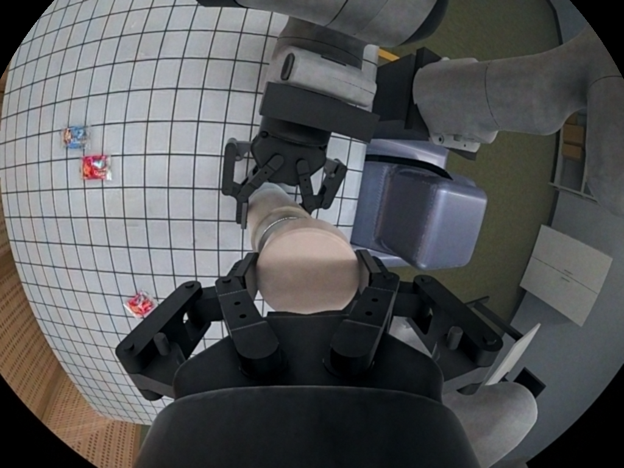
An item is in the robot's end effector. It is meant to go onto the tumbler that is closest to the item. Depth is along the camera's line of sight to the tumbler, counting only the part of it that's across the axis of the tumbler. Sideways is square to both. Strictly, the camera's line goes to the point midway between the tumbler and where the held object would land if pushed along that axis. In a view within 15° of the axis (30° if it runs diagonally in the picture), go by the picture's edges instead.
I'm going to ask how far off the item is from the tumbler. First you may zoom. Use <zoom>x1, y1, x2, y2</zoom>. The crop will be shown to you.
<zoom>160, 190, 340, 370</zoom>
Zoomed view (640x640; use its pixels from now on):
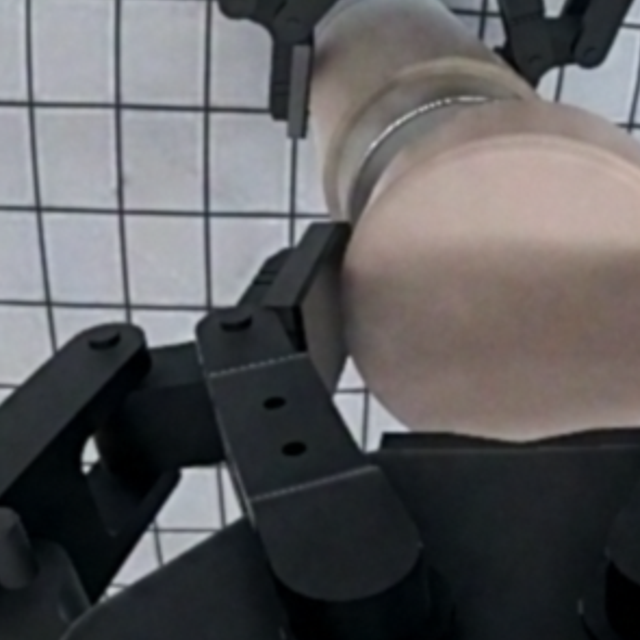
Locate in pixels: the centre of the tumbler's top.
[464, 210]
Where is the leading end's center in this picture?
[524, 258]
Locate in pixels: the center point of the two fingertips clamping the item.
[524, 267]
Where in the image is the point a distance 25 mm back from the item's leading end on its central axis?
[525, 319]
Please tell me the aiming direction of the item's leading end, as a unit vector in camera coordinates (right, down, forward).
[-0.02, -0.30, 0.95]
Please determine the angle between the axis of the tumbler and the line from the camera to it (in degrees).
27°
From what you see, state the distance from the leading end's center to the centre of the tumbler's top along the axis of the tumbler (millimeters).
38 mm
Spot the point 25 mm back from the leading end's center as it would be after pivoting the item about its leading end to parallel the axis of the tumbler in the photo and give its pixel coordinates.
[566, 324]
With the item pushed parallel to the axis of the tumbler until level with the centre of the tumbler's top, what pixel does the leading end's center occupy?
[477, 184]
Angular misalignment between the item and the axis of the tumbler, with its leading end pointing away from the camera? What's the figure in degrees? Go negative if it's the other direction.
+11
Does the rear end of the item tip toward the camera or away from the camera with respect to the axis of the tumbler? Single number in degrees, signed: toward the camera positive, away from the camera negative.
+11
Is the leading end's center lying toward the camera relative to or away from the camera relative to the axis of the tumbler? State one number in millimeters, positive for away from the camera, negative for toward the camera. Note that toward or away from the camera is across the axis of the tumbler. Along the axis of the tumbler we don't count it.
-4
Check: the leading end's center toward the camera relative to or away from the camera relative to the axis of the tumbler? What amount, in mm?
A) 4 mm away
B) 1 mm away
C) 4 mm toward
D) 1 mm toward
C
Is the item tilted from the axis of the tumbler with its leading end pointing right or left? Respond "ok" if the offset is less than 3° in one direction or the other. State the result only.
Right
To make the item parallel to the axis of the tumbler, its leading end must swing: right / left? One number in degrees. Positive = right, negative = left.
-13
